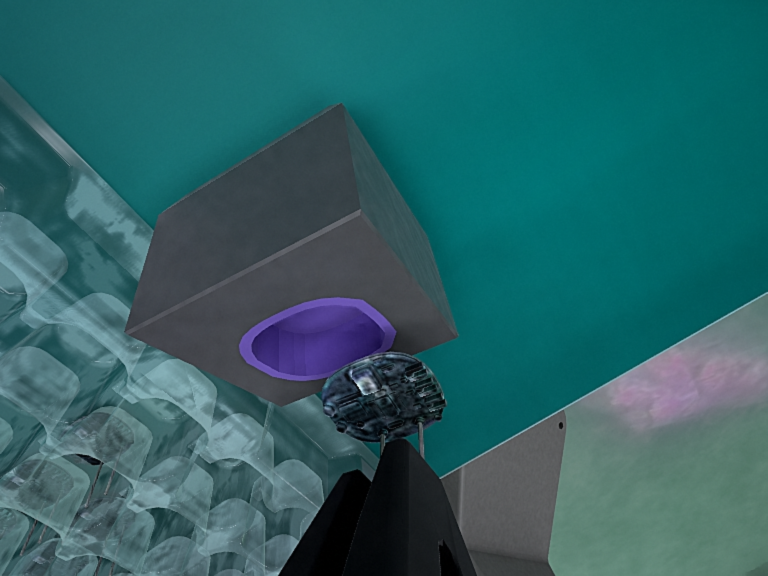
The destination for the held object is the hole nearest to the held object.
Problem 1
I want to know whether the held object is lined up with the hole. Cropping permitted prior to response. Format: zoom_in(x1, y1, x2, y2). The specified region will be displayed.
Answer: zoom_in(200, 136, 640, 576)
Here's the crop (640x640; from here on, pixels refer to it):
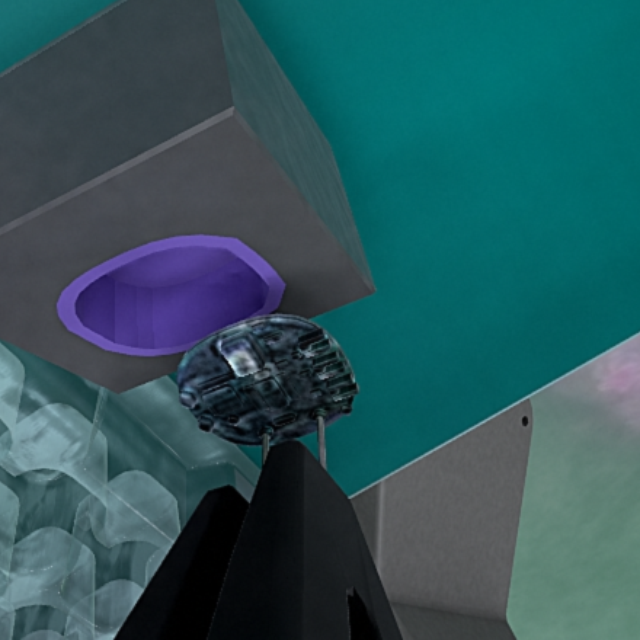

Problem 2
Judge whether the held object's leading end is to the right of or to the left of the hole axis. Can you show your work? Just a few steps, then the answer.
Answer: Leading end at (266, 381), hole at (173, 302)
Gap along the axis ≈ 15.3 mm
Pushed straight in, it lands at (251, 288)
Its miss has a component of 78.7 px to the right
Scale that way ≈ 6.54 px/mm
Offset = 78.7 / 6.54 = 12.0 mm
Answer: right

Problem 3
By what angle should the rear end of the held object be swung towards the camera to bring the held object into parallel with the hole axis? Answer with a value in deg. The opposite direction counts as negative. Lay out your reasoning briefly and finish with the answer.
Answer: If it were straight, the held object would be seen about 66° from end-on
It's seen about 42° from end-on
Its rear end leans 66 - 42 = 24° nearer to the camera, so its leading end points further from the camera
Answer: -24

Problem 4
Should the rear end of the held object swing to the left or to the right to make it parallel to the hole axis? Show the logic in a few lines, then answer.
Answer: Leading end at (266, 381)
10 mm back along its center line: (258, 436)
If it were straight, that would be at (277, 454)
The difference has a component of 18.5 px to the left
At about 7.97 px/mm, that's 18.5 / 7.97 = 2.3 mm
Its rear end leans asin(2.3 / 10) = 13° that way, so its leading end points to the right
Answer: right

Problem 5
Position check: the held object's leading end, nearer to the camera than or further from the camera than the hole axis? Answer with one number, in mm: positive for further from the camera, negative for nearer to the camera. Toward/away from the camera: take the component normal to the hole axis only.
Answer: -1.3

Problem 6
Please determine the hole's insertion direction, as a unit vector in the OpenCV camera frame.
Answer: [-0.15, -0.76, 0.63]

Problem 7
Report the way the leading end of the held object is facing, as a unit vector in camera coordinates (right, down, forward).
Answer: [0.09, -0.45, 0.89]
